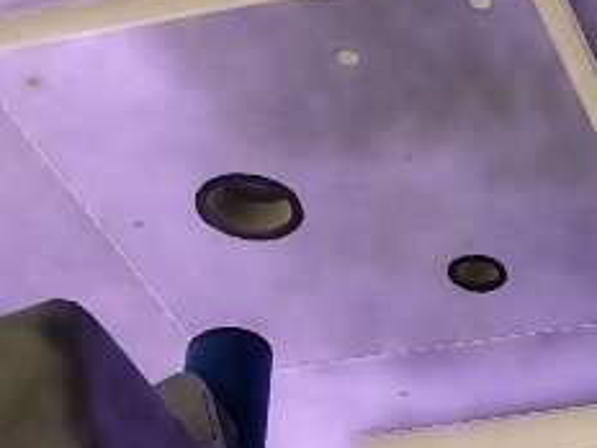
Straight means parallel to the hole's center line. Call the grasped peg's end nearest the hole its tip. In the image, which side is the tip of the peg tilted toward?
Left

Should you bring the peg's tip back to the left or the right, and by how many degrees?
The right, 6°

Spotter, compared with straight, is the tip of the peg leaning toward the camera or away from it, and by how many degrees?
Away from the camera, 5°

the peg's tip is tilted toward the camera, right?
no

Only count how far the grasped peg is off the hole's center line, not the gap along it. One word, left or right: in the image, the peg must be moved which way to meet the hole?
left

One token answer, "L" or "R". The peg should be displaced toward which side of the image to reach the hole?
L

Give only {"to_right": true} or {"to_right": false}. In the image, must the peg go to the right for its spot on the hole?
{"to_right": false}
